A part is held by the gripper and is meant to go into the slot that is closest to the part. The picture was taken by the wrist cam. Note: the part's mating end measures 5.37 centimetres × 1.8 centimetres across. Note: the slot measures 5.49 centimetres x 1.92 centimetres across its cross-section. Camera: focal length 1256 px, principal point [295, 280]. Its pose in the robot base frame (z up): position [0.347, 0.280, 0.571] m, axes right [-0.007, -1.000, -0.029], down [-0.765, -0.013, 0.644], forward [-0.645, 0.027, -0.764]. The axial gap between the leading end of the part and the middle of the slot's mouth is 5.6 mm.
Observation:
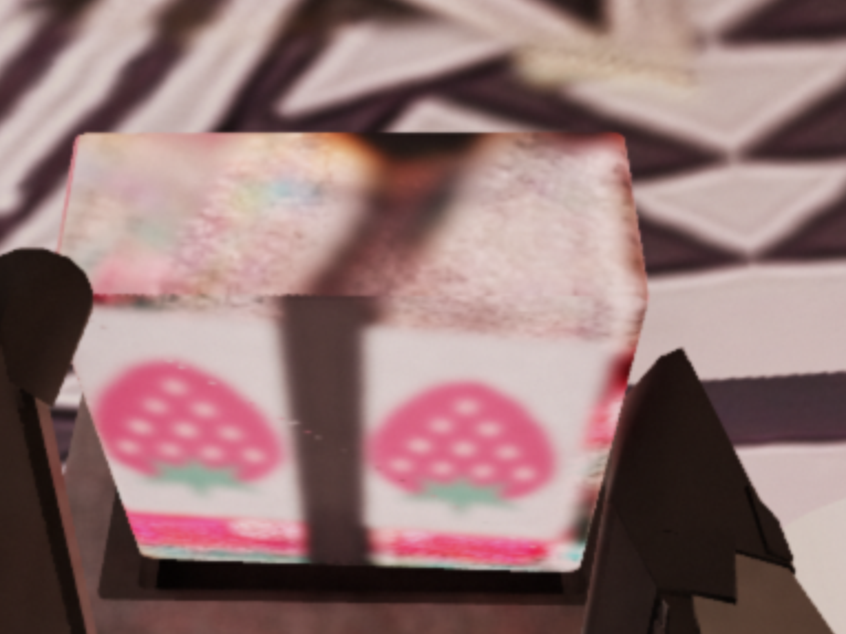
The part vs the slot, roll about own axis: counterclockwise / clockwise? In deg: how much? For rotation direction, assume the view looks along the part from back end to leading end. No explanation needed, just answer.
clockwise, 0.2°

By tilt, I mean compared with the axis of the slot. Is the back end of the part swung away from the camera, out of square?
No

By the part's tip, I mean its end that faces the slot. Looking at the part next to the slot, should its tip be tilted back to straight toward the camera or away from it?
Its tip should be tilted back toward the camera.
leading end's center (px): [359, 499]

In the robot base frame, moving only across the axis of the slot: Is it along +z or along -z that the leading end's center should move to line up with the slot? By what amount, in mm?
0 mm

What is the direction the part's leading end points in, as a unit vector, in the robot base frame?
[-0.97, 0.02, -0.26]

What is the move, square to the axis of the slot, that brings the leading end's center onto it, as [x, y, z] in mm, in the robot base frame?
[0.0, -0.2, 0.2]

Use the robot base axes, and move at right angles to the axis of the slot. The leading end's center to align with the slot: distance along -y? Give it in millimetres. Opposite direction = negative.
0
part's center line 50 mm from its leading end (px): [387, 267]
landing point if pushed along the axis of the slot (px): [358, 527]
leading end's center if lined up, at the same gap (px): [360, 500]

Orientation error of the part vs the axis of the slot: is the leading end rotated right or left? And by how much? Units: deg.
left, 2.4°
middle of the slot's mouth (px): [360, 528]
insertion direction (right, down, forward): [0.02, 0.76, 0.64]
